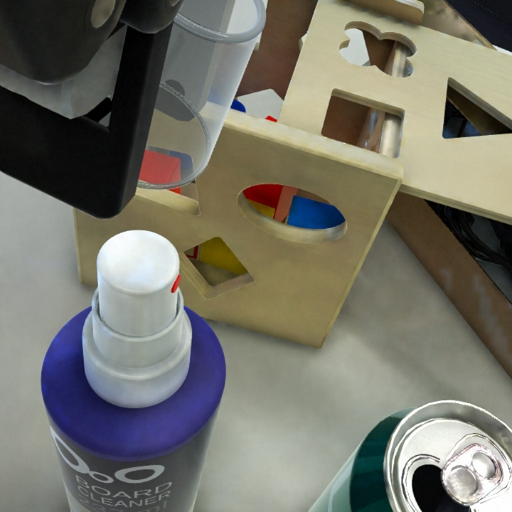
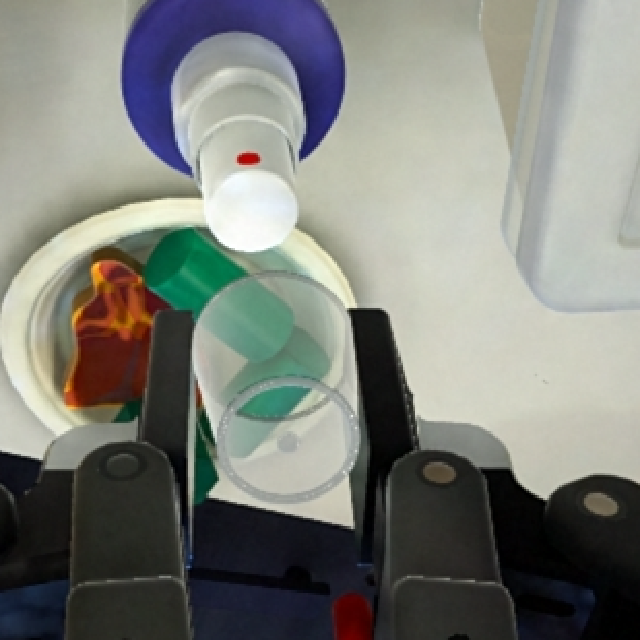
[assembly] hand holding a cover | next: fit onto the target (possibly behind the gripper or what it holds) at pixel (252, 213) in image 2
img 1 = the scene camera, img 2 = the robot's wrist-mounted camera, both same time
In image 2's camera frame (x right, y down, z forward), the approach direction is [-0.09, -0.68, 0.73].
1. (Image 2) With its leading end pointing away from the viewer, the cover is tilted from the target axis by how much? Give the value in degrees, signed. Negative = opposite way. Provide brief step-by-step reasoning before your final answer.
If it were straight, the cover would be seen about 40° from end-on
It's seen about 24° from end-on
Its tail end leans 40 - 24 = 16° toward the viewer, so its leading end points away from the viewer
Answer: 16
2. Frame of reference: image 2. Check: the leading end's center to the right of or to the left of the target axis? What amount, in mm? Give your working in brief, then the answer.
Leading end at [273, 348], target at [252, 213]
Gap along the axis ≈ 38.6 mm
Pushed straight on, it lands at [254, 215]
Its miss has a component of 1.3 px to the right
Scale that way ≈ 5.4 px/mm
Offset = 1.3 / 5.4 = 0.2 mm
Answer: Right, 0.2 mm
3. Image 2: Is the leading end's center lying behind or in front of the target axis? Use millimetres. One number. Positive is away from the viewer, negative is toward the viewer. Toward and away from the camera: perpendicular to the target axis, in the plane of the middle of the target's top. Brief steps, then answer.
Image 2: leading end at [273, 348], target at [252, 213]
Image 1: leading end at [139, 129], target at [139, 259]
Let g be the gap along the axis, d the offset away from image 2's camera, and s the offset to the right in image 2
s ≈ 0.2 mm
In image 2 it looks 21.0 mm out along the axis: 0.54 g + 0.84 d = 21.0
In image 1 it looks -0.4 mm across the axis (right is positive): -0.95 d - 0.32 s = -0.4
Solving: g = 38.3 mm, d = 0.4 mm
Answer: 0.4
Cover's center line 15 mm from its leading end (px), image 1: [167, 69]
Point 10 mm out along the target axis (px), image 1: [139, 231]
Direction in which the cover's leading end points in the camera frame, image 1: [-0.51, 0.49, 0.71]
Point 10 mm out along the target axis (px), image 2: [257, 244]
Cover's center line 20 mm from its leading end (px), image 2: [282, 404]
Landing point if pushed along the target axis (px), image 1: [137, 259]
